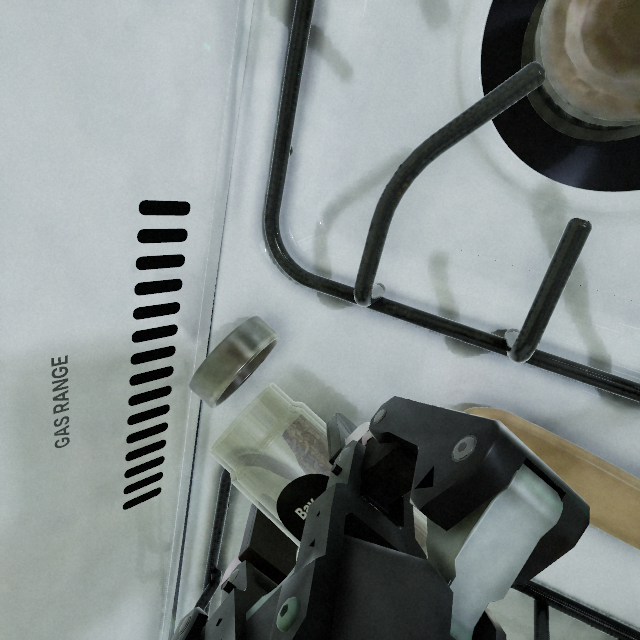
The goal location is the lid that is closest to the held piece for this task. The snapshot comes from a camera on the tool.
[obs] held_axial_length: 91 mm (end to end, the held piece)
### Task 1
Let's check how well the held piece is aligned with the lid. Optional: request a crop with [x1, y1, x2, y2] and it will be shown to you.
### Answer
[90, 280, 400, 590]
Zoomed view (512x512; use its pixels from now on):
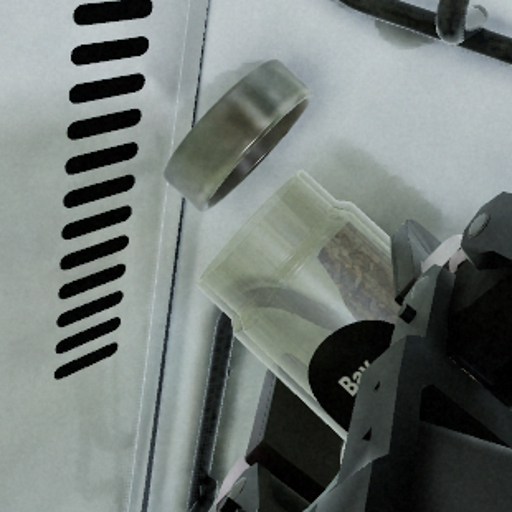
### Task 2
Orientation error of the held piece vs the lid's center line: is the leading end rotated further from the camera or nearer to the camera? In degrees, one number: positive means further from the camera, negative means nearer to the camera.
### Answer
1.1
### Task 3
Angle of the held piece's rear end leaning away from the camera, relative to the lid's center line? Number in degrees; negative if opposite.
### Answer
-1.1
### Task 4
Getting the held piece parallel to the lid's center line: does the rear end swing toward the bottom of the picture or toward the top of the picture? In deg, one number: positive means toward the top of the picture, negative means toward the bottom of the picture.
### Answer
0.0
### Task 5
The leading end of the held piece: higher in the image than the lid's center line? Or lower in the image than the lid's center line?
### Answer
lower
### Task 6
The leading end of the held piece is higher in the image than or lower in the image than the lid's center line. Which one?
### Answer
lower
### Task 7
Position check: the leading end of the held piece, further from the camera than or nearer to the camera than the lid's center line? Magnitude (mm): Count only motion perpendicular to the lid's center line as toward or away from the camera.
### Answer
Hard to tell from this view: probably between 15.0 mm nearer and 2.0 mm further. A closer look or another angle would help.
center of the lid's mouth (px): (260, 152)
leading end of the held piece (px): (250, 225)
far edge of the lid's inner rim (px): (263, 159)
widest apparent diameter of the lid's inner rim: 146 px
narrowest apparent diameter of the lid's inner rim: 16 px
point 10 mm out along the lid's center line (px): (287, 177)
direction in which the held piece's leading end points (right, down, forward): [-0.75, -0.66, 0.09]
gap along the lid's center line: 11.7 mm
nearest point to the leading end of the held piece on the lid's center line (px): (292, 181)
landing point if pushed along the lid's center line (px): (216, 194)
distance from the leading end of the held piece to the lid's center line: 17.3 mm
